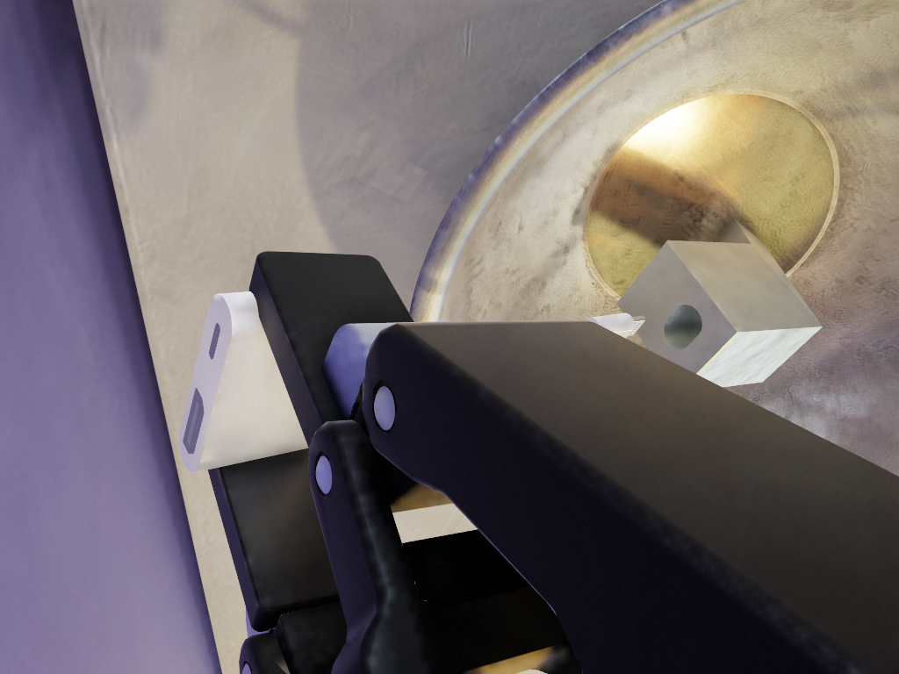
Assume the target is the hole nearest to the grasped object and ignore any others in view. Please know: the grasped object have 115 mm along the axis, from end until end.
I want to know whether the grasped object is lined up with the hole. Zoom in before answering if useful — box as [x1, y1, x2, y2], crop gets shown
[600, 250, 770, 420]
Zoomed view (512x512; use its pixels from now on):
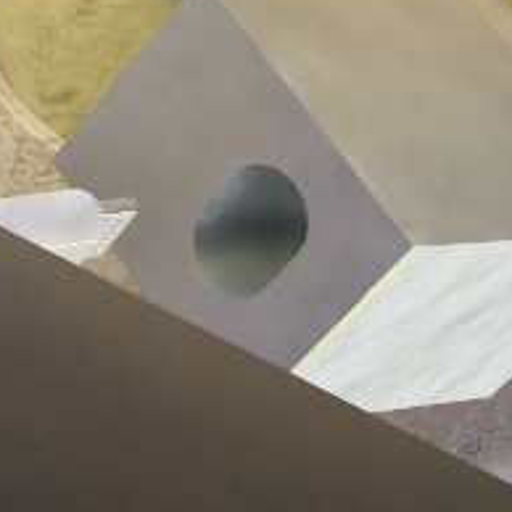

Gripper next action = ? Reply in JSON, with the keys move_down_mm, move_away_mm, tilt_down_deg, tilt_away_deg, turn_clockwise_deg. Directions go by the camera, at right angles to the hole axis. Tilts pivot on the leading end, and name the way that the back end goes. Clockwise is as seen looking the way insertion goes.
{"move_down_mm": 1.0, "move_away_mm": 3.4, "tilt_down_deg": -4, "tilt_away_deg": 3, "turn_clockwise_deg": 0}

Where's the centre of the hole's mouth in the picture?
(249, 231)

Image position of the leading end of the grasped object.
(118, 226)

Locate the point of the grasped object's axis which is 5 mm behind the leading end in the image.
(81, 232)

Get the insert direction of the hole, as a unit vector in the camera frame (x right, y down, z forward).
[0.81, -0.04, 0.59]

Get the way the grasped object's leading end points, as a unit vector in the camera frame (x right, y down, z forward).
[0.77, -0.10, 0.63]

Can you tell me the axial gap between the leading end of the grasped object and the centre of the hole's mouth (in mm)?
21.6 mm

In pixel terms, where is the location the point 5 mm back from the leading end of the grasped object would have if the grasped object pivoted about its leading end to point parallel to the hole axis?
(78, 228)

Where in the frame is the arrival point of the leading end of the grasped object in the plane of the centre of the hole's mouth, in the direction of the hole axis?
(280, 218)

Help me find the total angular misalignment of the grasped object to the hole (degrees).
5°
